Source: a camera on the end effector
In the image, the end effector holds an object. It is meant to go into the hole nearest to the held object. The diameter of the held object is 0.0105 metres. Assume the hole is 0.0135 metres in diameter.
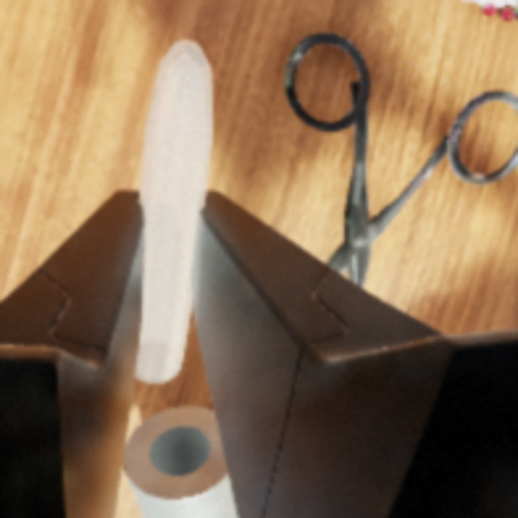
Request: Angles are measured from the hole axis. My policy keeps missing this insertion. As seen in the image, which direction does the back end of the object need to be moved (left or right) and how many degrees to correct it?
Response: Left, 13 degrees
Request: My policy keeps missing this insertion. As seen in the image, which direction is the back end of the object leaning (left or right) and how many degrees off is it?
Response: Right, 13 degrees
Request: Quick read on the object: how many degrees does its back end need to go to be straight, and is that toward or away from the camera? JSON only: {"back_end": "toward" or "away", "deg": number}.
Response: {"back_end": "away", "deg": 12}
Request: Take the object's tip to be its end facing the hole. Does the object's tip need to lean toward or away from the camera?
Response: It needs to lean toward the camera.
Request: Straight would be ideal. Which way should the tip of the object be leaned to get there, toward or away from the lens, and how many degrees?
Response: Toward the lens, 12°
